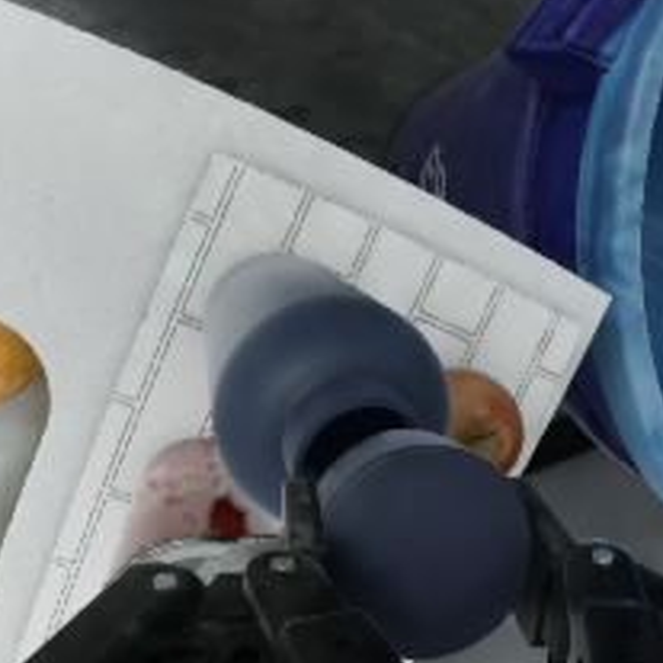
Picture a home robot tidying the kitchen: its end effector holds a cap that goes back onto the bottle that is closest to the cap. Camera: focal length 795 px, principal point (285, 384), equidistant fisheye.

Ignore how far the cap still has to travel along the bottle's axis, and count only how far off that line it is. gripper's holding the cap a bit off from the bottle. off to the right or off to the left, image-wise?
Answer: to the right
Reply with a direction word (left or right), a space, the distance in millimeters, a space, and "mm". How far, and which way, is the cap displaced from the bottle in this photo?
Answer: right 3.8 mm
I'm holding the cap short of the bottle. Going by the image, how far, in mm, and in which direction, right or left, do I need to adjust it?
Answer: 3.8 mm, left
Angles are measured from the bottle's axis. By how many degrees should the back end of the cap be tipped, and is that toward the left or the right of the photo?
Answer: 6°, toward the right.
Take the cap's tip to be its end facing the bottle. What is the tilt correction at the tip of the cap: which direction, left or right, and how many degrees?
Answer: Left, 6°
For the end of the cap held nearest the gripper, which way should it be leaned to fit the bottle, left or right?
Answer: right
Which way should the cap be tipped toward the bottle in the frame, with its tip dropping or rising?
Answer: rising
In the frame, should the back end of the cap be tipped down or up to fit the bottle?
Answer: down
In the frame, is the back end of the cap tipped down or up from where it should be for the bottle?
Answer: up
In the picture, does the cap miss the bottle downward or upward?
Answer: It misses downward in the picture.
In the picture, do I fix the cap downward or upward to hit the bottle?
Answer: Fix it upward in the picture.
